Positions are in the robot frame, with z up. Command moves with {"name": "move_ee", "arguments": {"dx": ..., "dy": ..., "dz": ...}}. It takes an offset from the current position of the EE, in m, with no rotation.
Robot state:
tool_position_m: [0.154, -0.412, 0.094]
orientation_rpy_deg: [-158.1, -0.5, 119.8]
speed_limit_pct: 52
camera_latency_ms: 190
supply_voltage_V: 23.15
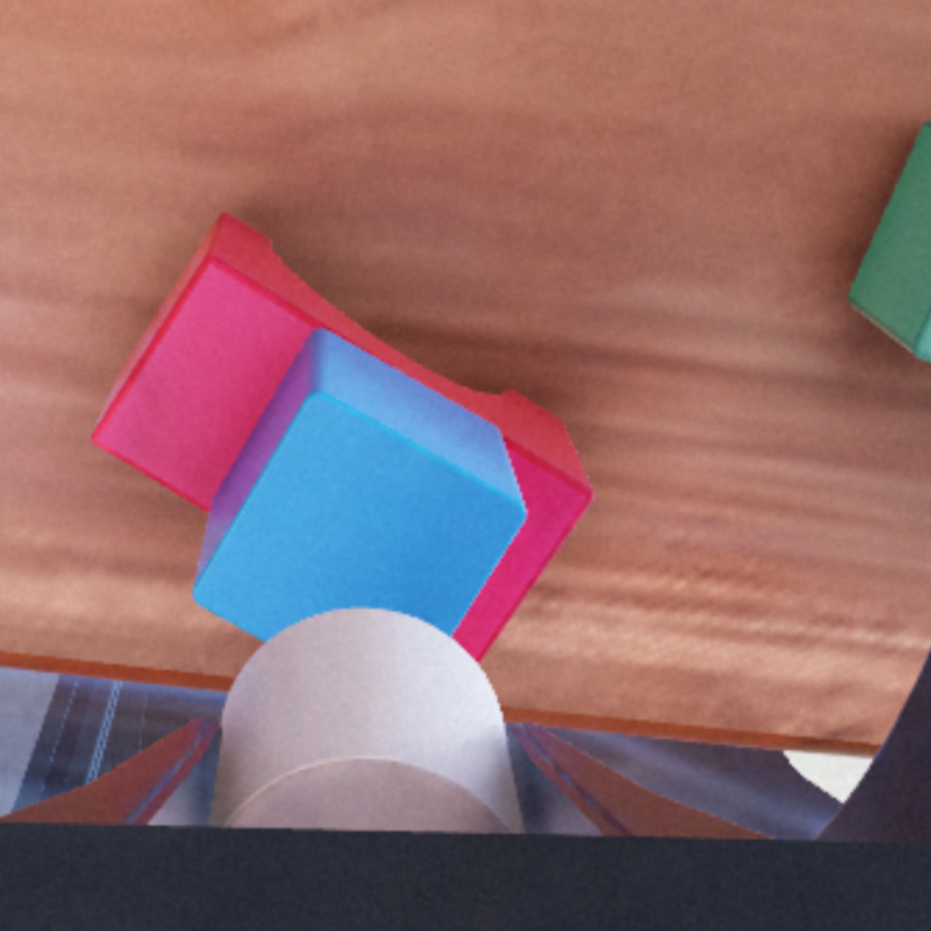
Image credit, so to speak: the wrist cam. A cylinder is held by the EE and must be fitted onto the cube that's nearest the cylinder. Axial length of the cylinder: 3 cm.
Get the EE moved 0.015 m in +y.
{"name": "move_ee", "arguments": {"dx": 0.000, "dy": 0.015, "dz": 0.000}}
